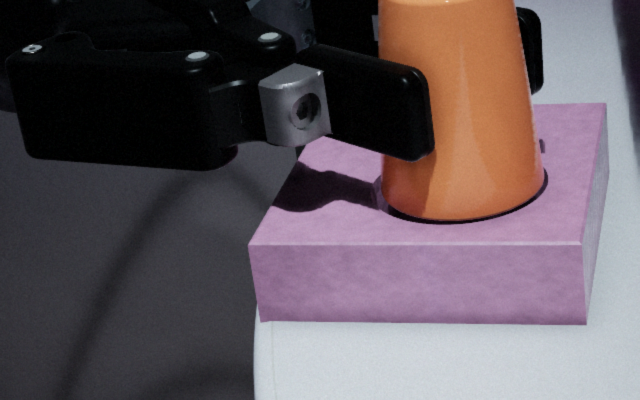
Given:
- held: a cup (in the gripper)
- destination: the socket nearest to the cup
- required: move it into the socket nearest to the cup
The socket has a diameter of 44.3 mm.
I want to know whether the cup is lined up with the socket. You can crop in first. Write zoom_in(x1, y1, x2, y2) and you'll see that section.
zoom_in(270, 0, 640, 370)
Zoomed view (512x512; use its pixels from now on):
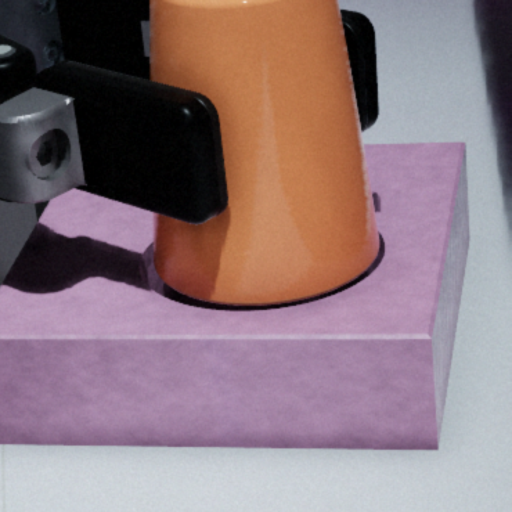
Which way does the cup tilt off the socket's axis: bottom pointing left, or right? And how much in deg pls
0 degrees
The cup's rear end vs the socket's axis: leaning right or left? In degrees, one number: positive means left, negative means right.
0
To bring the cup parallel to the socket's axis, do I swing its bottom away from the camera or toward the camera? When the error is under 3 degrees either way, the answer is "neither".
neither
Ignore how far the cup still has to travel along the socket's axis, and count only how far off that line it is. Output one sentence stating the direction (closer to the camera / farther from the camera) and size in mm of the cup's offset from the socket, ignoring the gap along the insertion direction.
The cup is 2.2 mm closer to the camera.
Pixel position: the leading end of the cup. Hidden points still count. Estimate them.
(266, 253)
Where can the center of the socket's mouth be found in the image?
(261, 254)
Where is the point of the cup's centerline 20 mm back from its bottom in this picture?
(256, 151)
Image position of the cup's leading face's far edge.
(261, 205)
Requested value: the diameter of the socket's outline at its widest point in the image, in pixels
246
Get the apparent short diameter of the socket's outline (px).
104
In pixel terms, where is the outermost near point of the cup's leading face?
(271, 305)
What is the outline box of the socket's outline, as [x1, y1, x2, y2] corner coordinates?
[139, 203, 385, 310]
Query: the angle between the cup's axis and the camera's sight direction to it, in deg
63
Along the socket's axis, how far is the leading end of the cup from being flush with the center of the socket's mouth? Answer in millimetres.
1.3 mm
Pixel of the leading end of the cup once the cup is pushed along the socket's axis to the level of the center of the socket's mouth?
(266, 259)
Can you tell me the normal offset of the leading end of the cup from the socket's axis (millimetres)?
2.4
